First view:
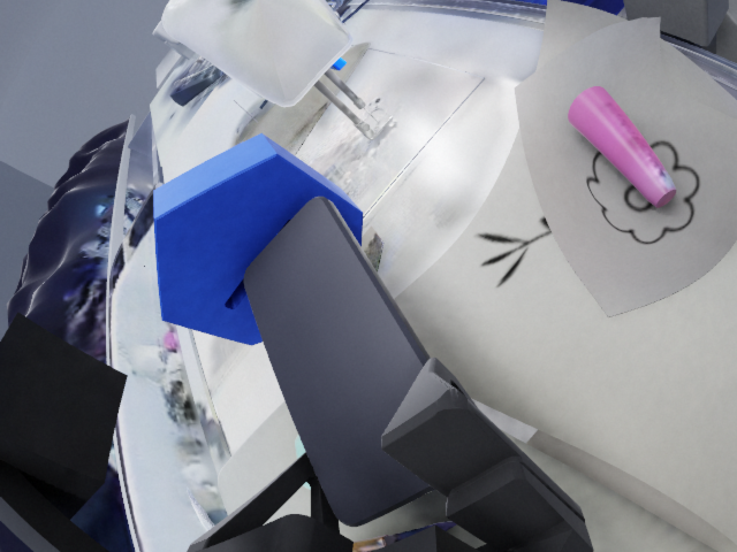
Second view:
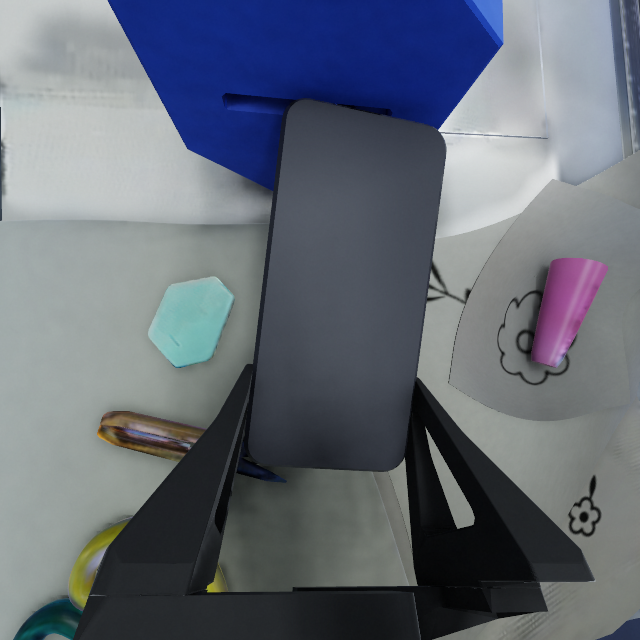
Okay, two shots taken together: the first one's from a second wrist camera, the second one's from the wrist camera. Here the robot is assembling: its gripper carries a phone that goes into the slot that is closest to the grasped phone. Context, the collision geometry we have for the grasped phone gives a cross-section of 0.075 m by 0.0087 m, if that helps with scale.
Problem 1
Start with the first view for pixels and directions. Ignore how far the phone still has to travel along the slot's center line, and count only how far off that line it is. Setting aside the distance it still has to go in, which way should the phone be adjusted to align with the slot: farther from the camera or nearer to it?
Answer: Farther
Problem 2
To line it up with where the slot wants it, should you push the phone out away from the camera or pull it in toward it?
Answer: Push out
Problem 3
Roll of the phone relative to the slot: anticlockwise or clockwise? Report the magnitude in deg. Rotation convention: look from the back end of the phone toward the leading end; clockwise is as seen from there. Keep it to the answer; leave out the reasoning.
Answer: Clockwise, 1°
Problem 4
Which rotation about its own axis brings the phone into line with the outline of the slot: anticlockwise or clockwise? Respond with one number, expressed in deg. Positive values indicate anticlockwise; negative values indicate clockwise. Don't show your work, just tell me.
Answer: 1
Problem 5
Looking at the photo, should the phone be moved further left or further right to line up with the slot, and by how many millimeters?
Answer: Further left, 20 mm
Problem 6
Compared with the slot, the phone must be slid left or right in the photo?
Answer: Left
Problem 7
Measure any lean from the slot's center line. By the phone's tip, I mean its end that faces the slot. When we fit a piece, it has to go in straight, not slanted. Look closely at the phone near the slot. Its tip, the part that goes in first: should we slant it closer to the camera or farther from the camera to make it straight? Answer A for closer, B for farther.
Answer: B
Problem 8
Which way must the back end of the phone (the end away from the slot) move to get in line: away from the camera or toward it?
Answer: Toward it
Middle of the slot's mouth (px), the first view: (260,266)
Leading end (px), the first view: (280,235)
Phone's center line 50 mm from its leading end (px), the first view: (309,298)
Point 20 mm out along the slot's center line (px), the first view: (268,286)
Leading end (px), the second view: (368,115)
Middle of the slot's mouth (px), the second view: (309,109)
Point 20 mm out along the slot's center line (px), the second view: (309,152)
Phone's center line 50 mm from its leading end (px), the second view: (354,227)
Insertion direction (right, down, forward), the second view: [0.00, -1.00, 0.04]
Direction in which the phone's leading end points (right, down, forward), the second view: [0.12, -0.99, -0.03]
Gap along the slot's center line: 4 mm
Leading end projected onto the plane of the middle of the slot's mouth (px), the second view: (368,107)
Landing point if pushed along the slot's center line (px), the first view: (279,232)
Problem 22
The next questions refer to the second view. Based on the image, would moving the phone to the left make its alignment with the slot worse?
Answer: No
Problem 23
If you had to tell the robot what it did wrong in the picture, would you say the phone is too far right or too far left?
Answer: I'd say it's too far right.
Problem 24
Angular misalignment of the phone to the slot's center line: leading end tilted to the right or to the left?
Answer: Right
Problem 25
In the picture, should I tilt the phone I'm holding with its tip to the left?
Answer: Yes
